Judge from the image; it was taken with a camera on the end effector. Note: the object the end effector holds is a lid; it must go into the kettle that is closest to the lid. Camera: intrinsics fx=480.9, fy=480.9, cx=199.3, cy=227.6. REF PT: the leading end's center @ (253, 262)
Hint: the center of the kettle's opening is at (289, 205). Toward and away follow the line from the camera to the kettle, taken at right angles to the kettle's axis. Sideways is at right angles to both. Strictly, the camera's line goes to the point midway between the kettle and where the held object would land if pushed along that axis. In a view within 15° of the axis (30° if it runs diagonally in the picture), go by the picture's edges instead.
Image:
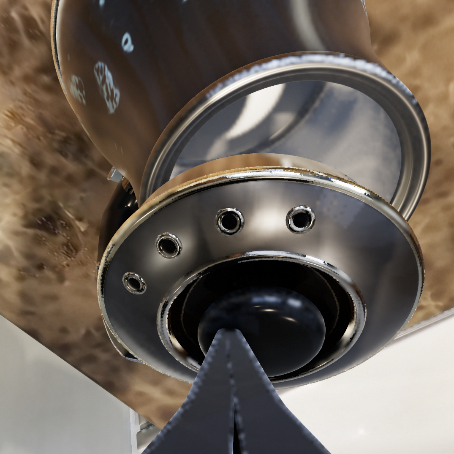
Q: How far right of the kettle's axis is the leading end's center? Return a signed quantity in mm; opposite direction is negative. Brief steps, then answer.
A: Leading end at (253, 262), kettle at (289, 205)
Gap along the axis ≈ 21.6 mm
Pushed straight in, it lands at (235, 214)
Its miss has a component of 52.9 px left
Scale that way ≈ 3.28 px/mm
Offset = 52.9 / 3.28 = 16.1 mm
So: -16.1
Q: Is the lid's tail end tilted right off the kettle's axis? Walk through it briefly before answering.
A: Leading end at (253, 262)
20 mm back along its center line: (259, 320)
If it were straight, that would be at (274, 318)
The difference has a component of 14.0 px left
At about 4.16 px/mm, that's 14.0 / 4.16 = 3.4 mm
Its tail end leans asin(3.4 / 20) = 10° that way, so its leading end points right
So: No
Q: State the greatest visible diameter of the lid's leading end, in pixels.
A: 262
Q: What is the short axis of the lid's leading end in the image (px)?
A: 188
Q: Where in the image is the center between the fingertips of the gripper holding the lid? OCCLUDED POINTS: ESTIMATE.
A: (228, 348)
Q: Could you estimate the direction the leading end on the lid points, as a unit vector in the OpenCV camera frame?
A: [0.01, -0.65, 0.76]
